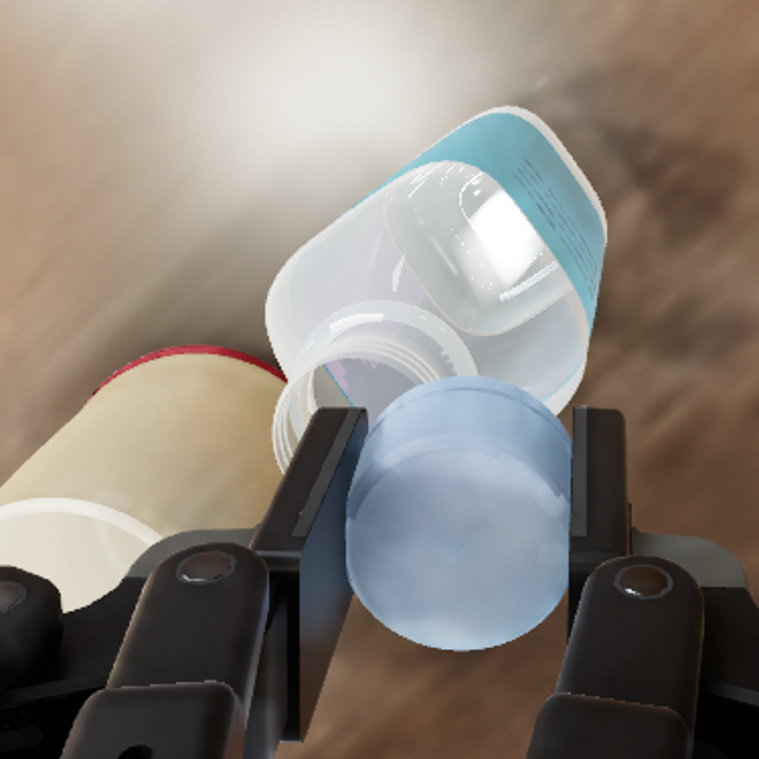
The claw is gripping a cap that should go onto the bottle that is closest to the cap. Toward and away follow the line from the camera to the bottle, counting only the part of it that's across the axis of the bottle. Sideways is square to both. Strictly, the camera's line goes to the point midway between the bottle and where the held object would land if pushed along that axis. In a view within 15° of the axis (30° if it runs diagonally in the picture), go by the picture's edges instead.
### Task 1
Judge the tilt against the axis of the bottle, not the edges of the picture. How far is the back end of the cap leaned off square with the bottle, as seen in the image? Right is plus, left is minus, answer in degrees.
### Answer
7°
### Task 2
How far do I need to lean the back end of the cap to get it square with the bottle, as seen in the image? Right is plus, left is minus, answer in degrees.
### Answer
-7°
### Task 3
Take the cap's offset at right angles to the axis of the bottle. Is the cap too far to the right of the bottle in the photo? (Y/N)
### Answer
Y
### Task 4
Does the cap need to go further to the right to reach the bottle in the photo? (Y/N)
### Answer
N
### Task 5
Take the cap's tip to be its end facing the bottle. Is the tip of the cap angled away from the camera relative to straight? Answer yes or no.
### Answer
no
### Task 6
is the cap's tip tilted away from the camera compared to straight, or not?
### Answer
no
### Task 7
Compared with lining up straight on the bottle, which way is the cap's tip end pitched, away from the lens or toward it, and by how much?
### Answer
Toward the lens, 5°
